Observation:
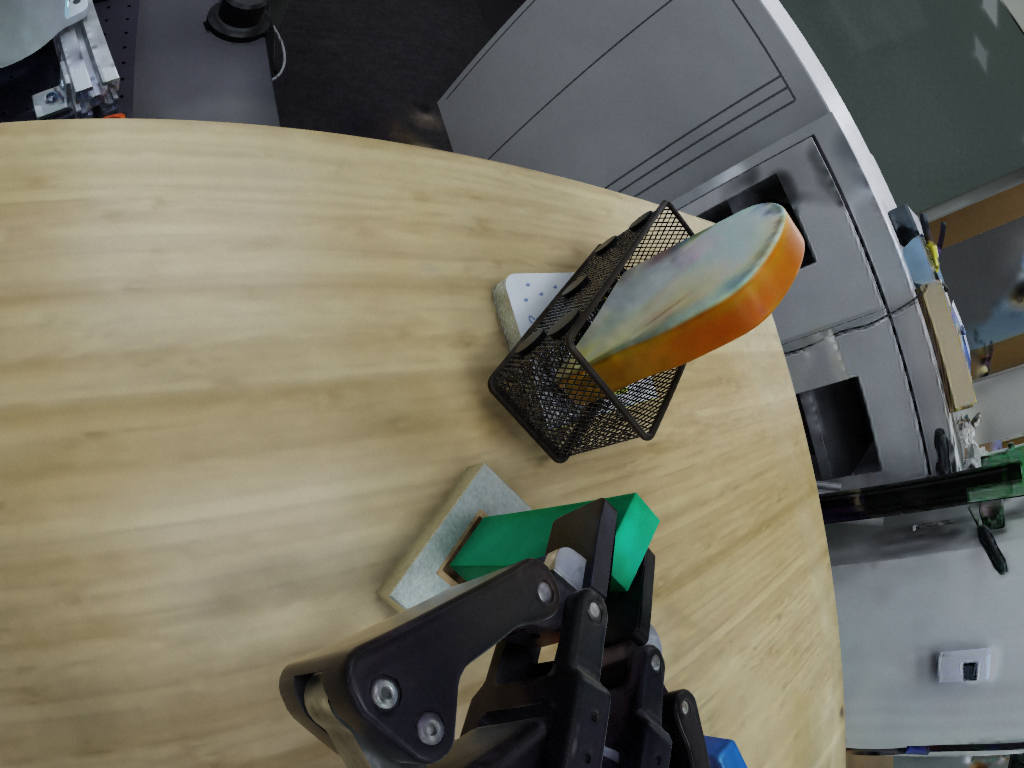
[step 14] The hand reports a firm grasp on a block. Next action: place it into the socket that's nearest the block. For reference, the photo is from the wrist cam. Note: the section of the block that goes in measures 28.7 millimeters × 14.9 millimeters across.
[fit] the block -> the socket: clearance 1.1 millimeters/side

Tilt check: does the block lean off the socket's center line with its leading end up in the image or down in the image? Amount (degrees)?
Down, 1 deg

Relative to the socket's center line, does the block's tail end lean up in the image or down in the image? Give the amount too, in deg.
Up, 1 deg

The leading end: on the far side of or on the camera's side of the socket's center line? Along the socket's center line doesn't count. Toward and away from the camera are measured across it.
Far side

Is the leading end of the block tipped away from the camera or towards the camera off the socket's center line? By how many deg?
Towards, 1 deg

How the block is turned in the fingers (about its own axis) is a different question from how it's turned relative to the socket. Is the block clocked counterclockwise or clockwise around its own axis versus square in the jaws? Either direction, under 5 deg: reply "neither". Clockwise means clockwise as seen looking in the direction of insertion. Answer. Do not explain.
neither

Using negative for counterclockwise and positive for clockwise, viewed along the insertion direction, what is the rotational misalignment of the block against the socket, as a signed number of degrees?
+2°

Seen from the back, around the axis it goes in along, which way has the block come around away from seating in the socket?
Clockwise
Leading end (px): (477, 551)
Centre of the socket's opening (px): (474, 554)
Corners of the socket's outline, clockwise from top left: (479, 515), (504, 538), (469, 593), (442, 570)
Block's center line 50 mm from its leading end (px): (551, 547)
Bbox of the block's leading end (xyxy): [448, 516, 505, 586]
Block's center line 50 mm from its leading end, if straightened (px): (550, 549)
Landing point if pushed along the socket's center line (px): (476, 551)
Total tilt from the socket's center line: 1 deg
